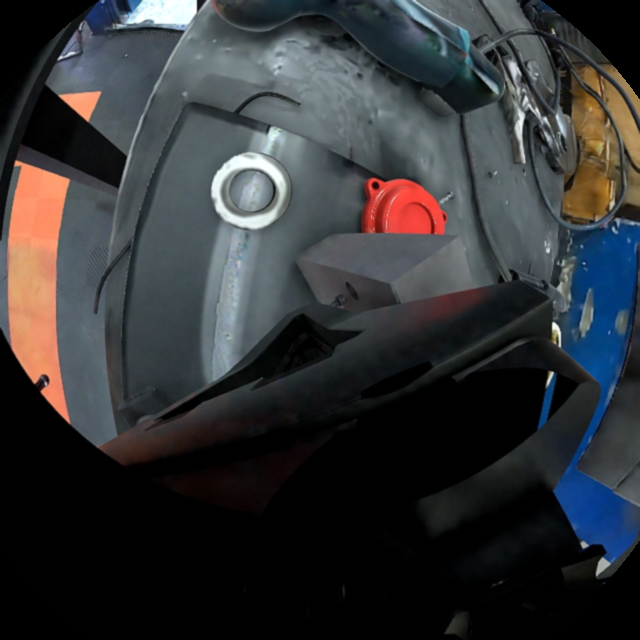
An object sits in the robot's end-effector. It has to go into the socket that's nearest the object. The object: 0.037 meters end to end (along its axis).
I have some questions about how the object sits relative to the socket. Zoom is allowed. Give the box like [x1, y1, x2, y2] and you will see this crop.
[300, 230, 400, 330]
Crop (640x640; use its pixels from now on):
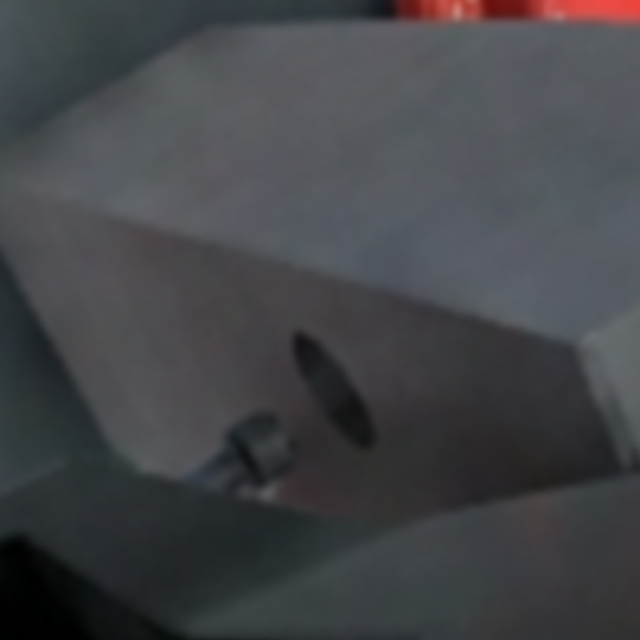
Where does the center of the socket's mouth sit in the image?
(333, 392)
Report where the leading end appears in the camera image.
(281, 436)
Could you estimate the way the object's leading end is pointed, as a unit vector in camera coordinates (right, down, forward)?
[0.83, -0.54, 0.13]
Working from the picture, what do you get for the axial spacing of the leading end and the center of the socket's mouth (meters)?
0.002
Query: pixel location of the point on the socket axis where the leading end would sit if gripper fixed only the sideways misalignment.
(307, 409)
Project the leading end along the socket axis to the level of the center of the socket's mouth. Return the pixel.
(305, 420)
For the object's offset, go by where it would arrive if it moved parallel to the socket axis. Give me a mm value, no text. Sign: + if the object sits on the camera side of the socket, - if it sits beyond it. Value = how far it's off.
-8
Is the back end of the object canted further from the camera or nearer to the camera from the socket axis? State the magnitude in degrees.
0°
